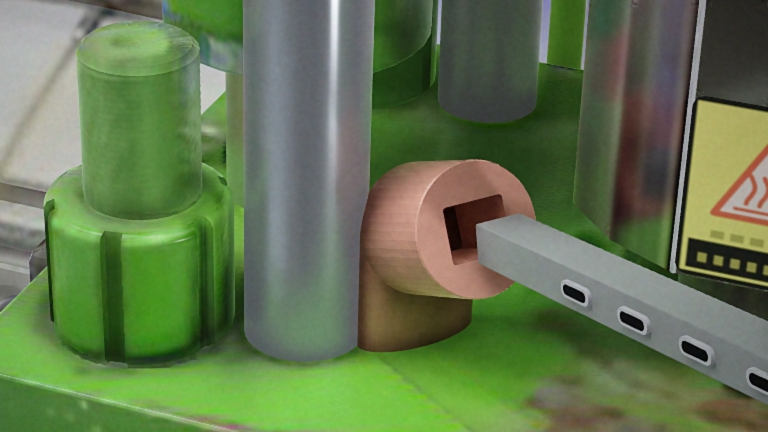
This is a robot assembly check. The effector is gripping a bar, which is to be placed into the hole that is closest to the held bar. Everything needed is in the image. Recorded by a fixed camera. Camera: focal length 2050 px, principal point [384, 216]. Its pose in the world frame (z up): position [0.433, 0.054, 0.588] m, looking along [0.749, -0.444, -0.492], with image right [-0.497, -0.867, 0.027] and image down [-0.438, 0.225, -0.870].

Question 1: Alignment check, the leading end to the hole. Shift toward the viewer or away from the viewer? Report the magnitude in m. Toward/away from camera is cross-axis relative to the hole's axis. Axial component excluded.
0.0057 m toward
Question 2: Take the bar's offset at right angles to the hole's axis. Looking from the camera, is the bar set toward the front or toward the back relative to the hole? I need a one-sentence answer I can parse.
It is set toward the back.
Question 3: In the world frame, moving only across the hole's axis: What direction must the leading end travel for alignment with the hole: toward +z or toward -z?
+z
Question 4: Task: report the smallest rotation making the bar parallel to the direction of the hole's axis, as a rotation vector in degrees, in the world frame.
[1, 13, 1]
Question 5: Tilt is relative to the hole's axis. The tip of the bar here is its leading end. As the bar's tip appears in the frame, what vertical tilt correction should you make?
Tip tilted down
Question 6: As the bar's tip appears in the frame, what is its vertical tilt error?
Tip tilted up
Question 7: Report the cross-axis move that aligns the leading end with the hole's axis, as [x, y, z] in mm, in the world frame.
[1.6, 4.9, 3.2]
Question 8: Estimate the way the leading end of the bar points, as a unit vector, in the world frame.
[0.97, -0.02, -0.23]
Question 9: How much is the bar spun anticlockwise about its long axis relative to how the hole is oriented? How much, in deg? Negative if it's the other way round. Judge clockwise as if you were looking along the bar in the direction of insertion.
0
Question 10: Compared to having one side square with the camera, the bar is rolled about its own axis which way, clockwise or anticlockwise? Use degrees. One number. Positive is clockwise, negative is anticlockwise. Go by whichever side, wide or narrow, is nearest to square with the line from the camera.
-34
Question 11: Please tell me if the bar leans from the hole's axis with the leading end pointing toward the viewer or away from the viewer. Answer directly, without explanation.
Toward
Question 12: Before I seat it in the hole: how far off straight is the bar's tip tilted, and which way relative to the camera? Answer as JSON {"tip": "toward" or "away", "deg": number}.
{"tip": "toward", "deg": 2}
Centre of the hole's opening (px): [477, 229]
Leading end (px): [498, 238]
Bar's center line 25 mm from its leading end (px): [546, 260]
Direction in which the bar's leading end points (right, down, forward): [-0.47, -0.23, 0.85]
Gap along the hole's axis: 0.0022 m
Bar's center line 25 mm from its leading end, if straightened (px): [545, 239]
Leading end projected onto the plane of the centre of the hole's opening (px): [494, 237]
